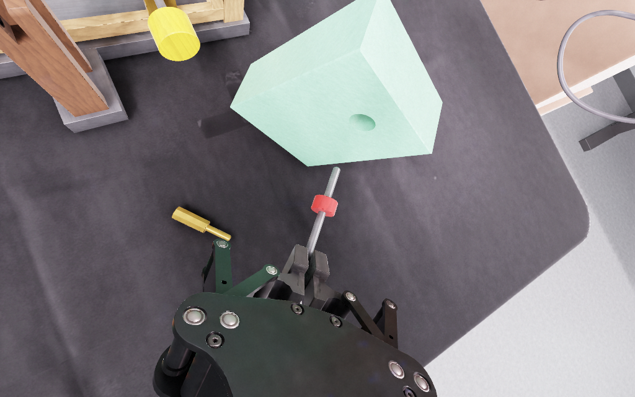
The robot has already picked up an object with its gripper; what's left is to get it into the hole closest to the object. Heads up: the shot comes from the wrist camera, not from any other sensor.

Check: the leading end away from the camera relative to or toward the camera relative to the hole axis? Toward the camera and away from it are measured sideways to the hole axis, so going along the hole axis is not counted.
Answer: Away
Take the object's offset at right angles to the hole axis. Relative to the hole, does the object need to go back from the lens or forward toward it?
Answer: Forward toward the lens, 4.6 mm.
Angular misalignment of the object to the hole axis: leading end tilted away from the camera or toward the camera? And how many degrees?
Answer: Toward, 1°
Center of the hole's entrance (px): (362, 122)
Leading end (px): (337, 167)
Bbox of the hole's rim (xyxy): [348, 113, 375, 131]
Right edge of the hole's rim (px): (375, 126)
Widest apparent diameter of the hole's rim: 27 px
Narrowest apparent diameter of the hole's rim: 16 px
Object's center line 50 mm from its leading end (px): (310, 247)
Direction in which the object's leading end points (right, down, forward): [0.32, -0.91, 0.28]
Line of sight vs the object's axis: 66°
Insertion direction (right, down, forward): [0.30, -0.91, 0.29]
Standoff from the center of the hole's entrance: 31.8 mm
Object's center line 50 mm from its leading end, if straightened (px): (311, 247)
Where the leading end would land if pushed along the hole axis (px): (351, 124)
